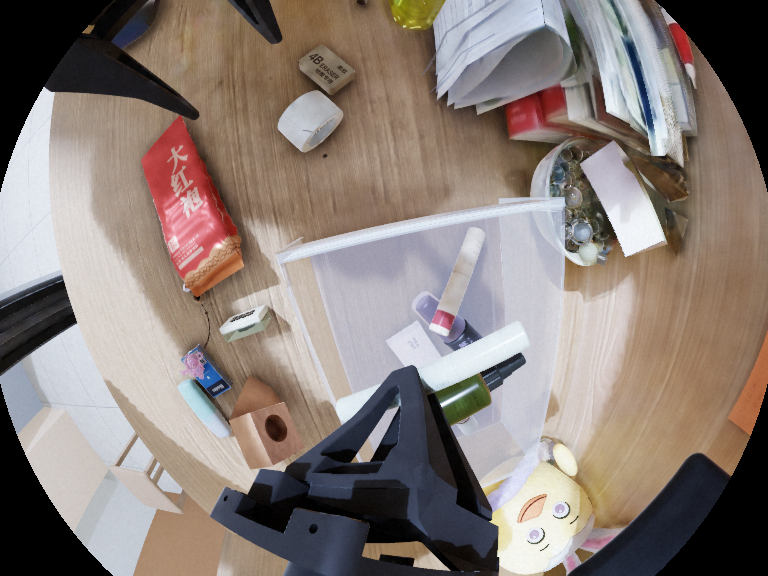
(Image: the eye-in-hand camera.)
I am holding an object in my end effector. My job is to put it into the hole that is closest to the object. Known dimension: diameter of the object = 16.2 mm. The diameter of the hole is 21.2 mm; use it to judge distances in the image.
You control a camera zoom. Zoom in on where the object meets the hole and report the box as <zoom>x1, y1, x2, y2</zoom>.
<zoom>230, 380, 380, 530</zoom>
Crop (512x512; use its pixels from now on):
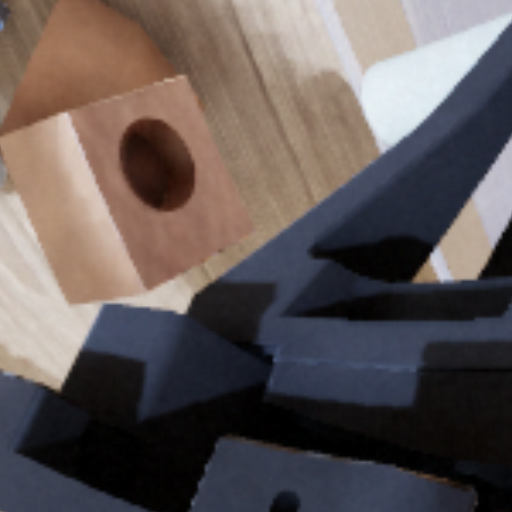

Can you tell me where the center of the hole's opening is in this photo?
[158, 164]

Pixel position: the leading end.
[391, 105]

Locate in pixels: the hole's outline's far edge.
[191, 154]

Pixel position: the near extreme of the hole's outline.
[123, 174]

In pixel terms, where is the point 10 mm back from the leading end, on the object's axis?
[434, 91]

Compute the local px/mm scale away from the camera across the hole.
3.3

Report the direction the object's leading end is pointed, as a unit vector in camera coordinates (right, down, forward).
[-0.82, 0.48, 0.31]

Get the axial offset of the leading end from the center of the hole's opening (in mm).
62.6

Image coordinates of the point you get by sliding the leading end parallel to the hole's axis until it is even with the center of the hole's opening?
[165, 180]

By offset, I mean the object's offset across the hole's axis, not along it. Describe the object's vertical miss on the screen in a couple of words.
Too far down

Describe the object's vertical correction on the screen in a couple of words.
Move it up

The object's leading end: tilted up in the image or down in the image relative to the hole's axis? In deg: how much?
1.4 deg up

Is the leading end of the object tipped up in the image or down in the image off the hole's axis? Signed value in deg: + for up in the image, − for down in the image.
+1.4
